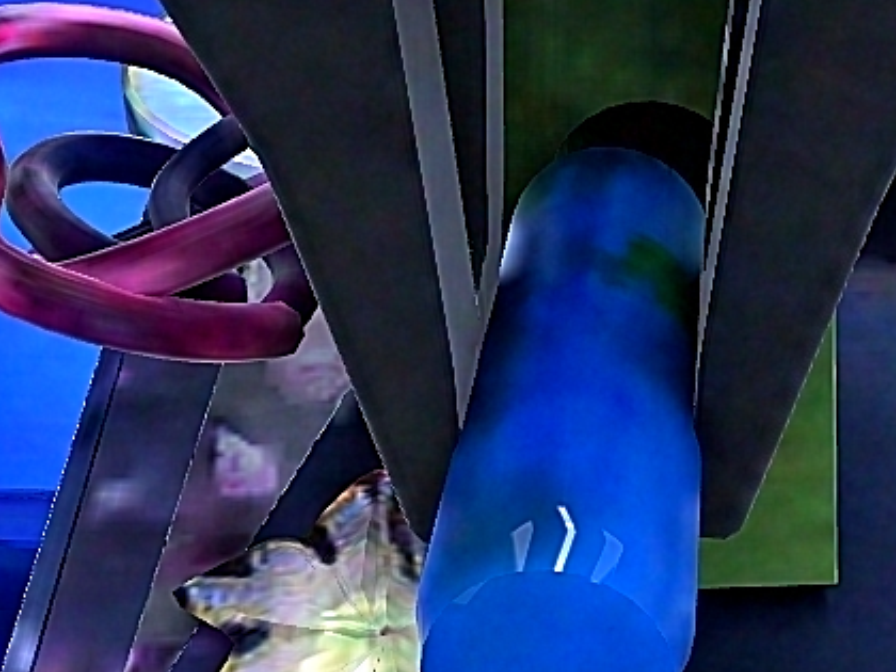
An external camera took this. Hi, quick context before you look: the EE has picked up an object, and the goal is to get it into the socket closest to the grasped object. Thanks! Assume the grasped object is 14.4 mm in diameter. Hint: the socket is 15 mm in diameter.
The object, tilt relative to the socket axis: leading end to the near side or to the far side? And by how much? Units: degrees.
4° to the far side

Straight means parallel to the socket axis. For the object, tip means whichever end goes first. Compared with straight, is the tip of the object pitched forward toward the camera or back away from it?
The tip is pitched back away from the camera.

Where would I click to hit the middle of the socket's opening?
(648, 198)

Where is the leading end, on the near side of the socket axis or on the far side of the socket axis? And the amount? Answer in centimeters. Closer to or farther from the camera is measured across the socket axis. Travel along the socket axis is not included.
0.2 cm to the far side

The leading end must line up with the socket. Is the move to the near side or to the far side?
near side

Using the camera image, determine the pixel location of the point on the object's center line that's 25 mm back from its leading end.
(590, 387)

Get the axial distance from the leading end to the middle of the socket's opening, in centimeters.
0.2

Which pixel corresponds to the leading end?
(611, 231)

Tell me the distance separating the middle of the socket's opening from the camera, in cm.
14.8 cm

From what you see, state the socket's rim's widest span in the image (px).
206

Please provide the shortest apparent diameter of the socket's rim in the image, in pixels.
187

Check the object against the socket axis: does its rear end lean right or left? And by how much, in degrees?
1° left

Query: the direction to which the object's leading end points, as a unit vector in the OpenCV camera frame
[0.02, -0.54, 0.84]

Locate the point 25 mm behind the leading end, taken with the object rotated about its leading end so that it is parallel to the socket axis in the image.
(593, 411)

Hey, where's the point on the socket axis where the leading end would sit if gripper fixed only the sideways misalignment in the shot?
(648, 208)

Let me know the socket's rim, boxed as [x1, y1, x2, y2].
[546, 101, 751, 289]

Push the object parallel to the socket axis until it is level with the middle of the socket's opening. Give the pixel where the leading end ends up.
(612, 220)
